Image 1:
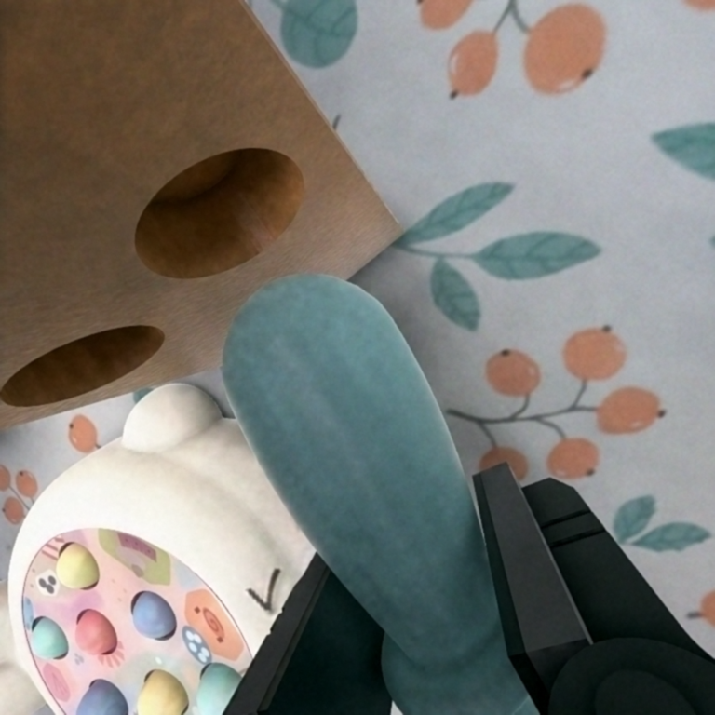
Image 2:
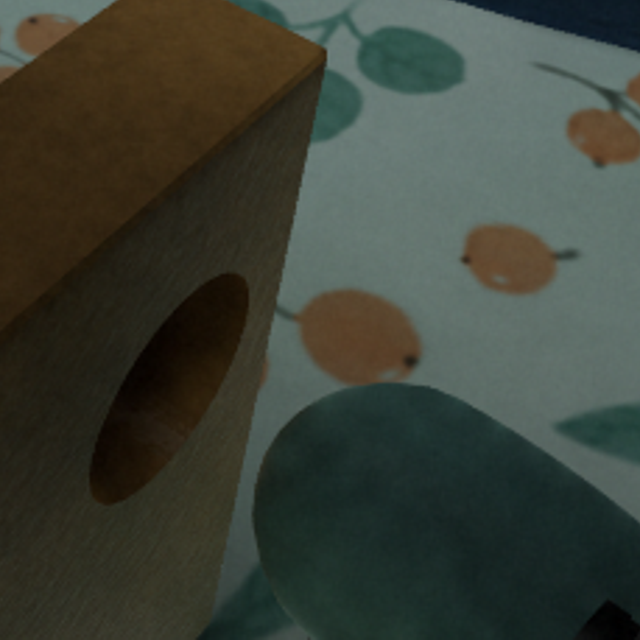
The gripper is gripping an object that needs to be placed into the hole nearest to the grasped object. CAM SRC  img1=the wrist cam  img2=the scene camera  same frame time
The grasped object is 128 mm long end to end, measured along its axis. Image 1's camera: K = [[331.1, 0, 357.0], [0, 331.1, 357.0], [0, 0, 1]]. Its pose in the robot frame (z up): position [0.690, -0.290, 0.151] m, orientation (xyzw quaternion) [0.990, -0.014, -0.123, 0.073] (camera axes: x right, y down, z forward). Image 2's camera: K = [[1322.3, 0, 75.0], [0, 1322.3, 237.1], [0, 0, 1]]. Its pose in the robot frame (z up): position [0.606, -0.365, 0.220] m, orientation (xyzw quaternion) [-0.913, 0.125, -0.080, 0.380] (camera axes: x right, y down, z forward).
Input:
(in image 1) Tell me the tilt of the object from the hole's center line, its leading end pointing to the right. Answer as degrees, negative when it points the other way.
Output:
7

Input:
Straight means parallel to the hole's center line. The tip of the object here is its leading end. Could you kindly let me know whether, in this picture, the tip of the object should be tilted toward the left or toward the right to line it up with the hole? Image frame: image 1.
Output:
The tip should be tilted toward the left.

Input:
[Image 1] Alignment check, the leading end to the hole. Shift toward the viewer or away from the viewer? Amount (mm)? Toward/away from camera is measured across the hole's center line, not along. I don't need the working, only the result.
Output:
away, 2 mm

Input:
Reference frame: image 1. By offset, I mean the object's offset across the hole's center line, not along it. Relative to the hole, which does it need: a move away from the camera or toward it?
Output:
away

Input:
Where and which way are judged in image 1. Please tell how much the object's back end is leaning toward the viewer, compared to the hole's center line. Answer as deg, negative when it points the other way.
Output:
1
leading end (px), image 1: (275, 285)
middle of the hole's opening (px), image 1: (230, 224)
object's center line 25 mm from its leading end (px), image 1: (341, 410)
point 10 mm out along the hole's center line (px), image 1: (261, 268)
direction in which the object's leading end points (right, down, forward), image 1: [-0.47, -0.88, 0.04]
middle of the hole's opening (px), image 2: (172, 390)
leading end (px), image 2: (280, 441)
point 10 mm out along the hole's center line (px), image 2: (240, 434)
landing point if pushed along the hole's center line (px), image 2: (179, 376)
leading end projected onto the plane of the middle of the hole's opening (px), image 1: (227, 217)
